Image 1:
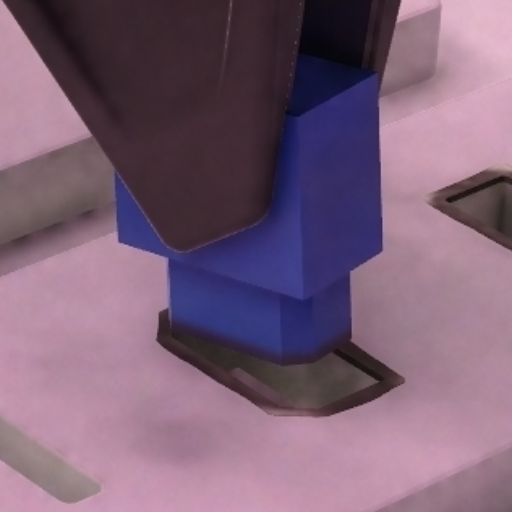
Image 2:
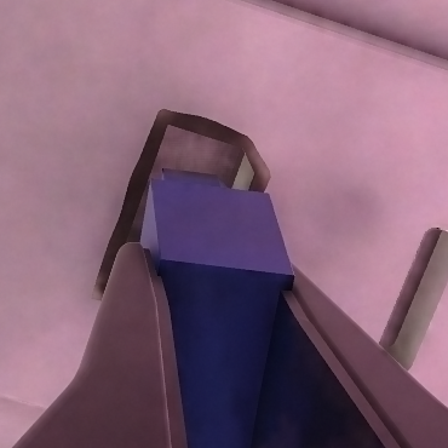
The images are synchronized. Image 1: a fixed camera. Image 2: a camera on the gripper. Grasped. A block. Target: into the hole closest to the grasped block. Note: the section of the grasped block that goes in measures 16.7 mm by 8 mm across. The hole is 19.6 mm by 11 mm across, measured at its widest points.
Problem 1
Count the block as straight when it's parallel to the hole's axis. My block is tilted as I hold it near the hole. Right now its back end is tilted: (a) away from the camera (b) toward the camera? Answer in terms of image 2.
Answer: a

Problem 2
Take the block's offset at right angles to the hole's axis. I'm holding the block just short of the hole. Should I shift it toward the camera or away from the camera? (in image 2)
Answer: I should shift it toward the camera.

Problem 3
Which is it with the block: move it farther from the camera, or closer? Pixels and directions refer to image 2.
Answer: Move it closer to the camera, 1.8 mm.

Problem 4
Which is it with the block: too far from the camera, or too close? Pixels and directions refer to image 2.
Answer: Too far from the camera, 1.8 mm.

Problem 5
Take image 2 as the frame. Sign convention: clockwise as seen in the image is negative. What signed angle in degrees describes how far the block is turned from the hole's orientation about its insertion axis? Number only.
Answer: 11

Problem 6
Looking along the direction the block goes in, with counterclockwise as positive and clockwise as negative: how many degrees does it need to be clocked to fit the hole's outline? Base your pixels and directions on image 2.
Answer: -11°

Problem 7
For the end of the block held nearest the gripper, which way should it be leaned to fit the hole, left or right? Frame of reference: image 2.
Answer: right

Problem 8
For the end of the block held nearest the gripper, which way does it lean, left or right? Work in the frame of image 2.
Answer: left

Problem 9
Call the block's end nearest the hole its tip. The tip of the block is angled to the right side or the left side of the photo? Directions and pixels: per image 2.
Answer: It is angled to the right side.
